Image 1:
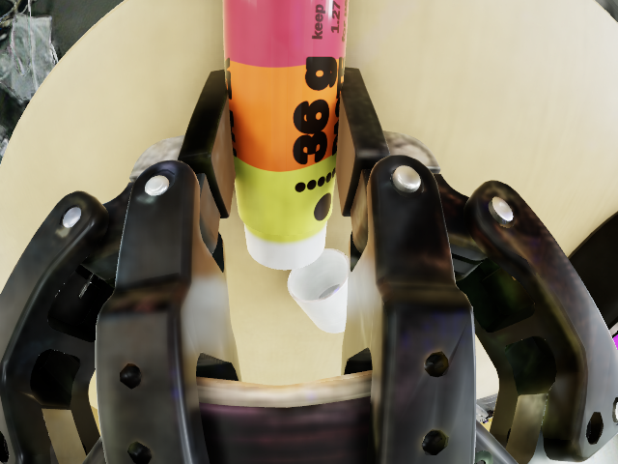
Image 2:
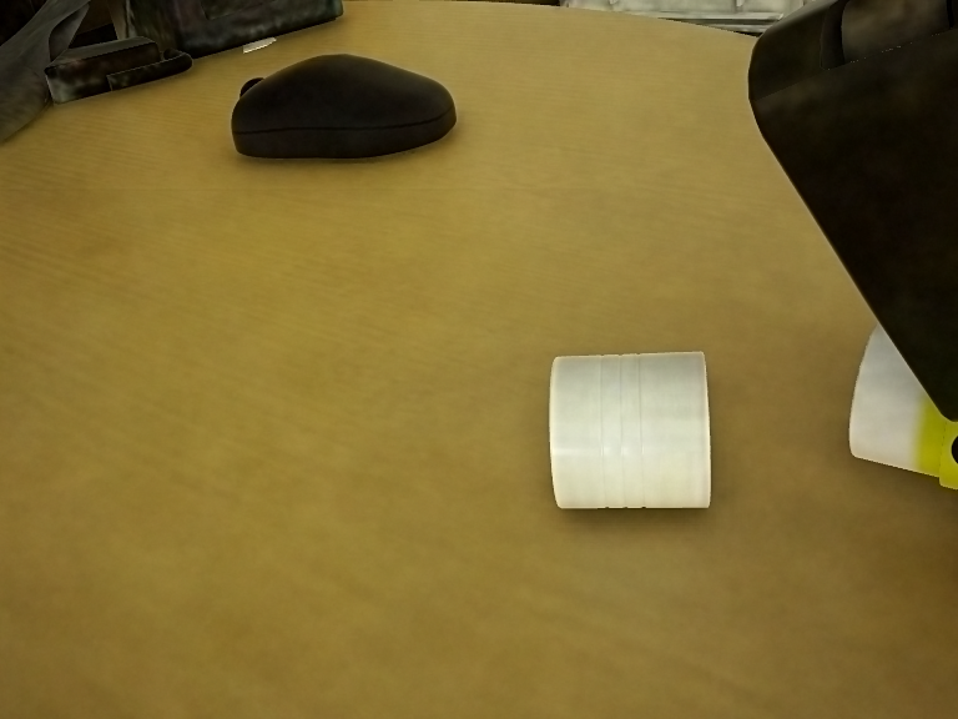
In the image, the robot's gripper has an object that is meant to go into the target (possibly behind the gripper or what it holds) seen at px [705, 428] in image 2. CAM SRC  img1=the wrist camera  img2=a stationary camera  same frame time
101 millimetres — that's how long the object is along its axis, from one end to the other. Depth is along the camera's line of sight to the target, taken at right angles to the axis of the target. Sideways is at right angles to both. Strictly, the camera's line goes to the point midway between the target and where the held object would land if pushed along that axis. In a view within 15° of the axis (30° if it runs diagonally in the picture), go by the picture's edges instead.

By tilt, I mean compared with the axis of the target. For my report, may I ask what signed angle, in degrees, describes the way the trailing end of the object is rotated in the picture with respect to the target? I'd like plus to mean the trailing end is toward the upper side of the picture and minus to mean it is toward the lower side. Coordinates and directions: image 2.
-14°
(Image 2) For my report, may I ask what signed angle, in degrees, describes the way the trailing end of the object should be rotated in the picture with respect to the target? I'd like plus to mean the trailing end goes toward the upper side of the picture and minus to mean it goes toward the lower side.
+14°
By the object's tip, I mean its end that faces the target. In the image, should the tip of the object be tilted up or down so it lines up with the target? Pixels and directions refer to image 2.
down
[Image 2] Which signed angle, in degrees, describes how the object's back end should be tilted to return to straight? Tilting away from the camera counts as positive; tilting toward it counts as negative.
+22°
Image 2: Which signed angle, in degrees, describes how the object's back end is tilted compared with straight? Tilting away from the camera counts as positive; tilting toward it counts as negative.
-22°
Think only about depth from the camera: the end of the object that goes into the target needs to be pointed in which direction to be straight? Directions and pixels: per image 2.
Toward the camera
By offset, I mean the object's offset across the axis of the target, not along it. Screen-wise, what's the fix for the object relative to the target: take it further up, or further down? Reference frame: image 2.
Take it further down on the screen.
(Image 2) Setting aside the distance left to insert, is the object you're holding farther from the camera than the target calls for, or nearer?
Nearer
